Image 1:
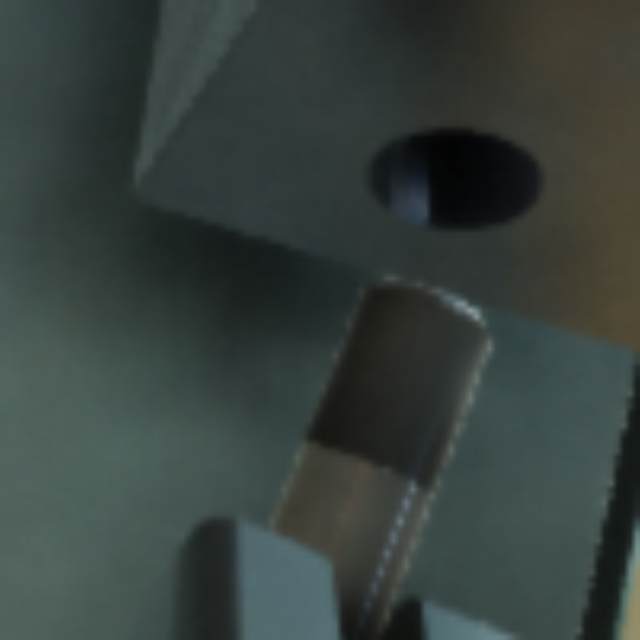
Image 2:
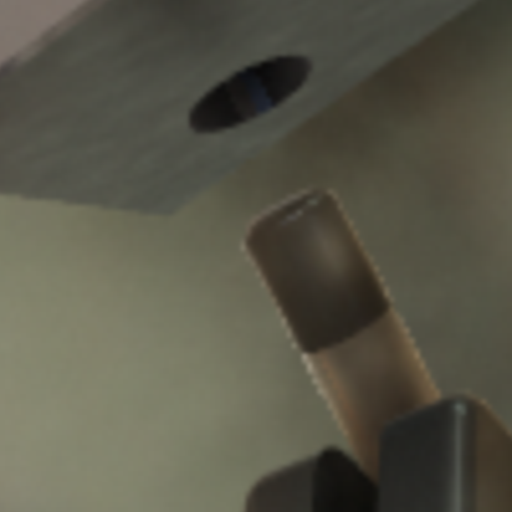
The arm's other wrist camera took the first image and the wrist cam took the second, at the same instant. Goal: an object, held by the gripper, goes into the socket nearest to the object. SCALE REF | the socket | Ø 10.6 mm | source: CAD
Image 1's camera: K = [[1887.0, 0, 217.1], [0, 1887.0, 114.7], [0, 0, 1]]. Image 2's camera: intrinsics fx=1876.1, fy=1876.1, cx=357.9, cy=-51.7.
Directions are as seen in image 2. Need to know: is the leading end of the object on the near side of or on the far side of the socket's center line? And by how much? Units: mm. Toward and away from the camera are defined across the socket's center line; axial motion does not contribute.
near side, 0.3 mm
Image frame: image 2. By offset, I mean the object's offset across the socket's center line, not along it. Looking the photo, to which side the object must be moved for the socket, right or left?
Right
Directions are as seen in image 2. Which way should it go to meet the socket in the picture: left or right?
Right
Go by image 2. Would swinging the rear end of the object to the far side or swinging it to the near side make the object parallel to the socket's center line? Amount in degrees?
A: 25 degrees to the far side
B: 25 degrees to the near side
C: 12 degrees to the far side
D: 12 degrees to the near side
B
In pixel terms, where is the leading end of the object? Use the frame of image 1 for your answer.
(432, 300)
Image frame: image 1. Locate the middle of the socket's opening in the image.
(454, 181)
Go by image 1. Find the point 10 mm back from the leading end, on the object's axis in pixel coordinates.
(369, 465)
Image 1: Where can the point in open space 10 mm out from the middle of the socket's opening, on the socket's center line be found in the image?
(448, 325)
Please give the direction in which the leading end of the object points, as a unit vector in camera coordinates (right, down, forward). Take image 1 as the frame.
[0.38, -0.89, 0.26]
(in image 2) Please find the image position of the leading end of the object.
(282, 206)
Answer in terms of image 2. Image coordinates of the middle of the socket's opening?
(250, 94)
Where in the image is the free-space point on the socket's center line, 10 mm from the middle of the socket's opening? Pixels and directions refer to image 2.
(308, 204)
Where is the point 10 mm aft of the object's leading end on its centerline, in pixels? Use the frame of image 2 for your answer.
(343, 323)
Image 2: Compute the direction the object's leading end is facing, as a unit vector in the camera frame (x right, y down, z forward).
[-0.46, -0.89, -0.04]
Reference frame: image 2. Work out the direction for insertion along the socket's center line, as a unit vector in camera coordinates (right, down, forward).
[-0.46, -0.80, 0.39]
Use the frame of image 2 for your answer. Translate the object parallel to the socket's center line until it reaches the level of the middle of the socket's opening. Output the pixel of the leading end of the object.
(229, 103)
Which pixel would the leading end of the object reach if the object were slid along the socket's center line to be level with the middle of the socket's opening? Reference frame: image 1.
(438, 166)
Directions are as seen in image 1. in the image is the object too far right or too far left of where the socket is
too far left
